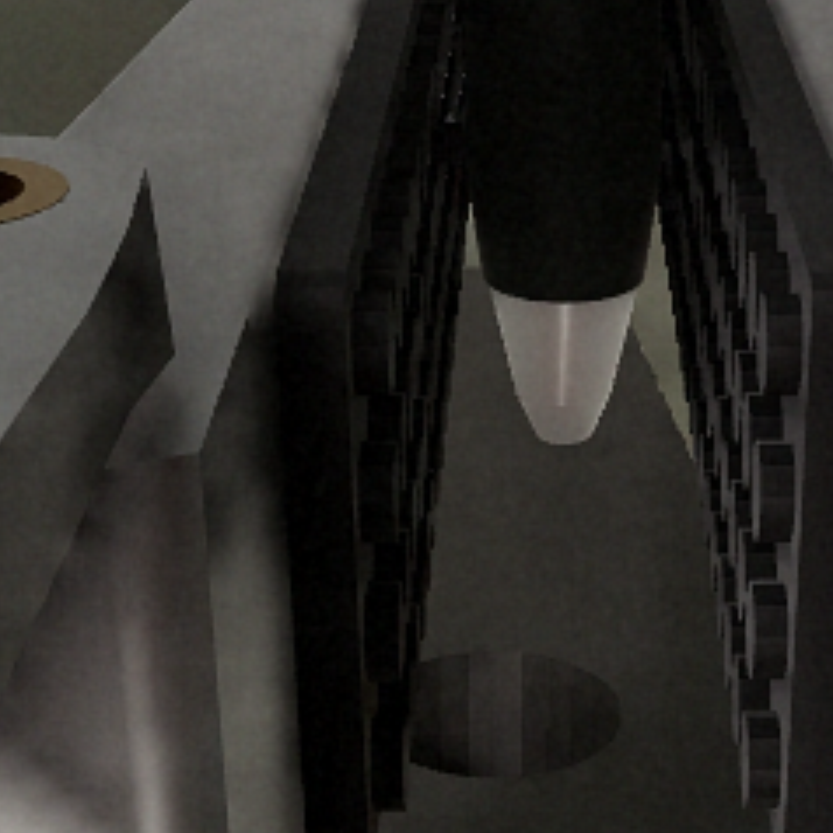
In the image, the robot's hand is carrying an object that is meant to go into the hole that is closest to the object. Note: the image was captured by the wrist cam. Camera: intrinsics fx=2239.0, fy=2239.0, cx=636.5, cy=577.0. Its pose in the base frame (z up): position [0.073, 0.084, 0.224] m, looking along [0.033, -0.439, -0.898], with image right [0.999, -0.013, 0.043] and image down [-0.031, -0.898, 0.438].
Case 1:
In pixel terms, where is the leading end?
(563, 435)
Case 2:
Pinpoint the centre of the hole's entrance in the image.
(494, 711)
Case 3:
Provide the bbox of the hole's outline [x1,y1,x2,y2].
[364, 650, 623, 778]
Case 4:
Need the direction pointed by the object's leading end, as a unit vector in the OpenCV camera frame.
[-0.01, 0.90, 0.43]
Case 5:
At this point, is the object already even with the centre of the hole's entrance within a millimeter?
No
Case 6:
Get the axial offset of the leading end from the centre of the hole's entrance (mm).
18 mm
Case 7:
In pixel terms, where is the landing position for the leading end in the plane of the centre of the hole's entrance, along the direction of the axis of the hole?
(558, 692)
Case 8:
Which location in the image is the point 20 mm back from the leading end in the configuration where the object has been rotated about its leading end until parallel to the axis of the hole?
(570, 113)
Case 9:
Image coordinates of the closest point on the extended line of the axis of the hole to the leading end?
(496, 450)
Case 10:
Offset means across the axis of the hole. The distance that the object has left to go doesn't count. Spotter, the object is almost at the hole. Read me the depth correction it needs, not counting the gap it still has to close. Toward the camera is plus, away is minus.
+3 mm
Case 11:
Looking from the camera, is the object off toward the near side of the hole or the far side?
Far side
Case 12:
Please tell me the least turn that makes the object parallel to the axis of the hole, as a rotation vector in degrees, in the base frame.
[0, 0, -1]
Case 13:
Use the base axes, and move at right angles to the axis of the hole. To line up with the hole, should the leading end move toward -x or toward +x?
-x
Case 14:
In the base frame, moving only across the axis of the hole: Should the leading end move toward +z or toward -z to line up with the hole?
+z
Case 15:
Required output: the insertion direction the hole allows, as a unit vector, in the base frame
[-0.05, -1.00, 0.00]
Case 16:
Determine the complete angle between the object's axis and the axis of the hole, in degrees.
1°
